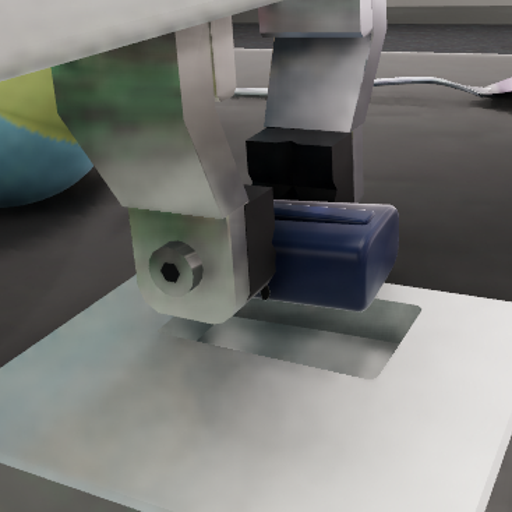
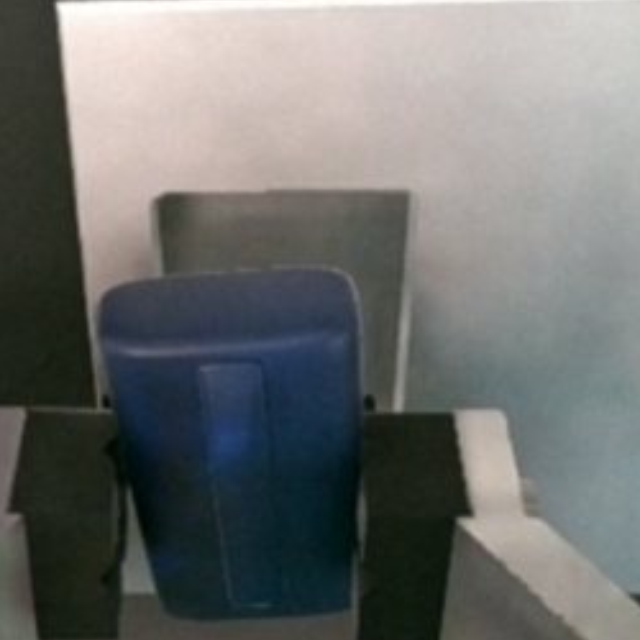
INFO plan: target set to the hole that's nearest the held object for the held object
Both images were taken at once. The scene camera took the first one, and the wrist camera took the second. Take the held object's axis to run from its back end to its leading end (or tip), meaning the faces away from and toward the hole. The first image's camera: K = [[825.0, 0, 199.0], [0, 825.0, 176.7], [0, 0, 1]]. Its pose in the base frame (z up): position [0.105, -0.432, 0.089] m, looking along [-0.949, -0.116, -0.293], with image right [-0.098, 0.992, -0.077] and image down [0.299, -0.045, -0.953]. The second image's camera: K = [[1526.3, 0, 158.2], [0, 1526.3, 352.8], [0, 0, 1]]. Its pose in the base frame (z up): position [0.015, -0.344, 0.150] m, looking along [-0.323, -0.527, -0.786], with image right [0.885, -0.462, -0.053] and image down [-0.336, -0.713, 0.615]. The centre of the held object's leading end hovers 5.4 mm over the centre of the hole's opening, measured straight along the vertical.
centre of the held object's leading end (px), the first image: [278, 278]
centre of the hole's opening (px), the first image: [289, 319]
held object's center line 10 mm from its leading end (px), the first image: [275, 225]
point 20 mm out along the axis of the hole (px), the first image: [284, 211]
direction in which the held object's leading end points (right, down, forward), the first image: [0.07, 0.95, 0.29]
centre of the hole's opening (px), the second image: [284, 350]
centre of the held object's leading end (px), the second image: [241, 412]
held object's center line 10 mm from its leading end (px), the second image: [240, 476]
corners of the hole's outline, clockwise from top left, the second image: [148, 192], [419, 187], [402, 487], [168, 488]
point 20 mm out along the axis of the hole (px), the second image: [286, 479]
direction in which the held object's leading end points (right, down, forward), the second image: [0.05, -0.61, 0.79]
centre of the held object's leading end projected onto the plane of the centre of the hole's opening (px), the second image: [242, 380]
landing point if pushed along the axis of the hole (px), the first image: [279, 305]
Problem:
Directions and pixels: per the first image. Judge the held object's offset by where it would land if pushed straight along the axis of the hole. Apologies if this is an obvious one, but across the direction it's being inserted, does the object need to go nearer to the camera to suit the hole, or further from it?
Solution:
nearer
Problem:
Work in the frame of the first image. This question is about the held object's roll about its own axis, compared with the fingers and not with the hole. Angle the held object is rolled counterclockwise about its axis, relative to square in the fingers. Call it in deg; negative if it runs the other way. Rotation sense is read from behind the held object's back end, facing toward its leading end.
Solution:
6
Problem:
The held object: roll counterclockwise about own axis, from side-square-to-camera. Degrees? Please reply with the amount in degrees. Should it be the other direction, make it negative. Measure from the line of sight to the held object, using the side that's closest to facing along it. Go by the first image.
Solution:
-22
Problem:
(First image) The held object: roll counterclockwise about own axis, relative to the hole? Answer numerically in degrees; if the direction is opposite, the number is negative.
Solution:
4
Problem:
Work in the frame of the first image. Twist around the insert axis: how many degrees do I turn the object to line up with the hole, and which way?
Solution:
4°, clockwise
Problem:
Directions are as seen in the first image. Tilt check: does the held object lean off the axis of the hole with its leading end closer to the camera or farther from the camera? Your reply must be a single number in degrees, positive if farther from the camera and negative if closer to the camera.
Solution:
0
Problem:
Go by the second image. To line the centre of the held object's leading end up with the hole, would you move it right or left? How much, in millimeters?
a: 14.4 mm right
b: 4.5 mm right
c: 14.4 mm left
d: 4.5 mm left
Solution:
b
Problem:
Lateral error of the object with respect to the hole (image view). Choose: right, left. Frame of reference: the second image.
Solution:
Left
